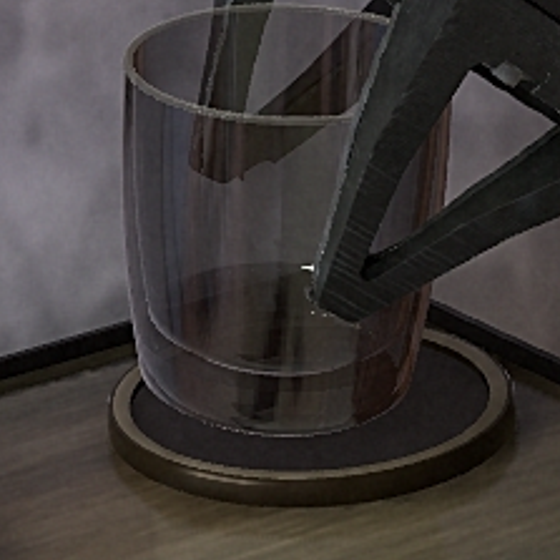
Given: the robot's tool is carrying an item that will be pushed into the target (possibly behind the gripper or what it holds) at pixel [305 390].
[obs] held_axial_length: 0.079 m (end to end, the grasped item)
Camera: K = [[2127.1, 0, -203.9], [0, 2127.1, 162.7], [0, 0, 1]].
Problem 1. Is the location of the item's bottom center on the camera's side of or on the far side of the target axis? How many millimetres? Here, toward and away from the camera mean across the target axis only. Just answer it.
2.3 mm to the camera's side

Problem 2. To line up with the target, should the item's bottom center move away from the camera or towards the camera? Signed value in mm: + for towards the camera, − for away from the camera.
-2.3

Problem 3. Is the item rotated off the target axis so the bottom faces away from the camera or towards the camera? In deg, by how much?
6° away

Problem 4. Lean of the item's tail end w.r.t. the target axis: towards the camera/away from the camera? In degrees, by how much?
6° towards

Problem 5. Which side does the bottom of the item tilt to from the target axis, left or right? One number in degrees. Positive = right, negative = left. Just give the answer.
-6

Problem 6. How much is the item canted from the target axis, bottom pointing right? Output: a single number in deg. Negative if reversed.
-6
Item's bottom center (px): (273, 371)
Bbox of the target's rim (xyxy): [127, 321, 492, 470]
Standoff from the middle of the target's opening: 6.3 mm
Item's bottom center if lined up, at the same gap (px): (303, 365)
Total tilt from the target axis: 8°
